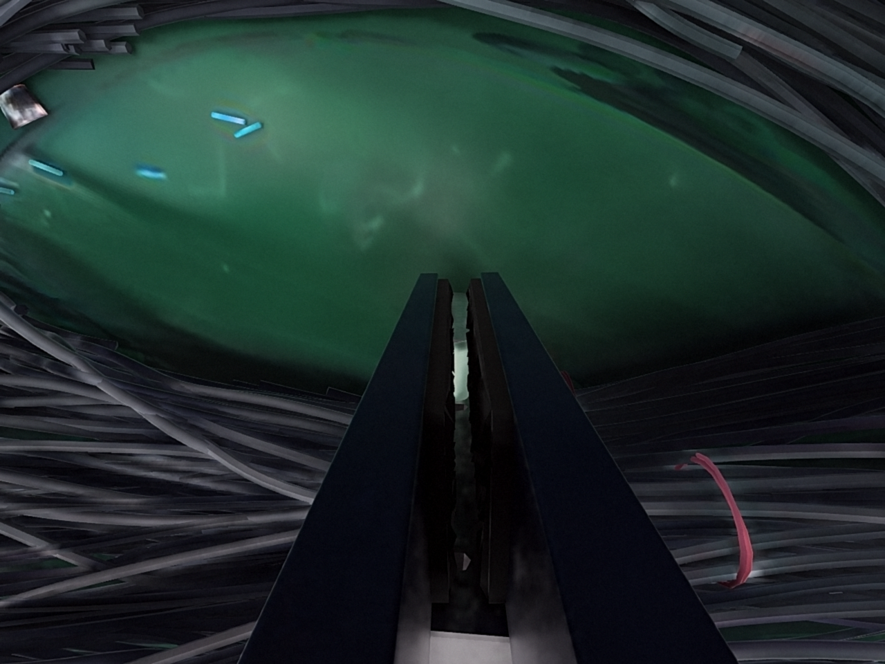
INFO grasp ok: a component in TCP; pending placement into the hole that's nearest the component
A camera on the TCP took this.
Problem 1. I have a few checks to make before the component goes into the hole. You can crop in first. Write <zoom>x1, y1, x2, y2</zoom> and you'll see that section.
<zoom>410, 320, 520, 430</zoom>
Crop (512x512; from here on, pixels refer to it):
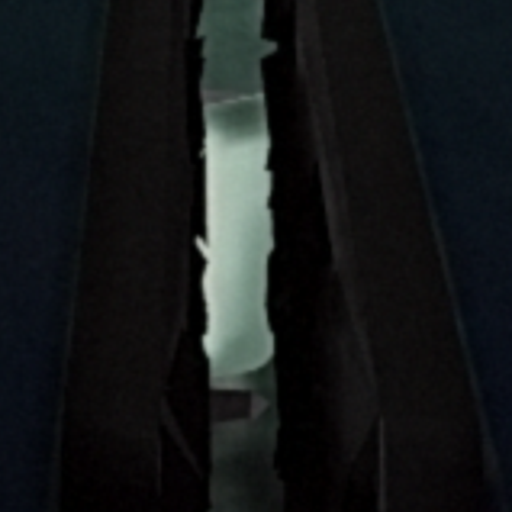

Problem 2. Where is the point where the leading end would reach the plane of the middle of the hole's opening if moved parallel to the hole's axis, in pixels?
x=230, y=384

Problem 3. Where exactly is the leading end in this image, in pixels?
x=230, y=383

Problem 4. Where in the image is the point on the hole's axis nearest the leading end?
x=215, y=403

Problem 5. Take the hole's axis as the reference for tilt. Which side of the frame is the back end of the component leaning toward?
Left

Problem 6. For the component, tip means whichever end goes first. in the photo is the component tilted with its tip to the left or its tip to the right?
right

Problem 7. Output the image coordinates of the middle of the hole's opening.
x=215, y=404

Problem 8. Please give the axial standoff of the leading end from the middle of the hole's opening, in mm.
0.1 mm

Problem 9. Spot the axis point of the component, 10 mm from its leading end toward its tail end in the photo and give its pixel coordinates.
x=232, y=184

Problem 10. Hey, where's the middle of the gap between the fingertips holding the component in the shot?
x=231, y=75

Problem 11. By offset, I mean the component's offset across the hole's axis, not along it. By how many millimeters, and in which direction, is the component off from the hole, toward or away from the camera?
2.0 mm away from the camera
